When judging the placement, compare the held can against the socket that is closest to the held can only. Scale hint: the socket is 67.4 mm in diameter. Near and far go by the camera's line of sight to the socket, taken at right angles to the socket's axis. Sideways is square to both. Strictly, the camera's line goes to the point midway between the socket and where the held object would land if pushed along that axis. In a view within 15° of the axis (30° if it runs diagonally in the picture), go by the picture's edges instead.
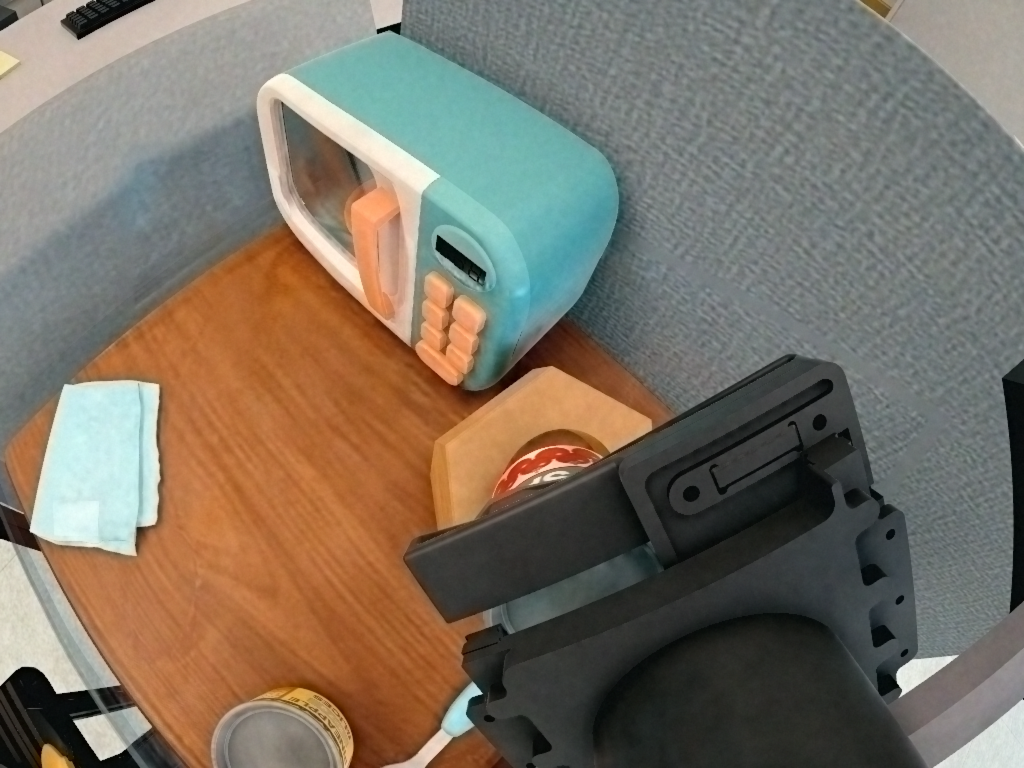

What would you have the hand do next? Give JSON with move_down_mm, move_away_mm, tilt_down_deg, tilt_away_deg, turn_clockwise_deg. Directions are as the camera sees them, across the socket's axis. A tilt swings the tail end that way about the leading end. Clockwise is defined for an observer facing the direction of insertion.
{"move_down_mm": -7.1, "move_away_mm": 6.0, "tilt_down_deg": -18, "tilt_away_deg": 12, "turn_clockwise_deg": 0}
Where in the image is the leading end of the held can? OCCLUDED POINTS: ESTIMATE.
x=560, y=511
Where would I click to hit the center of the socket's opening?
x=563, y=496
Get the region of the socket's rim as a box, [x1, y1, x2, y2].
[498, 428, 621, 561]
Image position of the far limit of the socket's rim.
x=615, y=518
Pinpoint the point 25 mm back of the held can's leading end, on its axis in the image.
x=567, y=535
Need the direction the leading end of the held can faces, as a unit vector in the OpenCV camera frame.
[-0.02, -0.16, 0.99]
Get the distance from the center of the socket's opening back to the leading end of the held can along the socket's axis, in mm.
15.4
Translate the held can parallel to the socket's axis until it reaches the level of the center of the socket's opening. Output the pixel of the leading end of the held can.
x=547, y=505
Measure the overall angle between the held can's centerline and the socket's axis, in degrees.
21.5
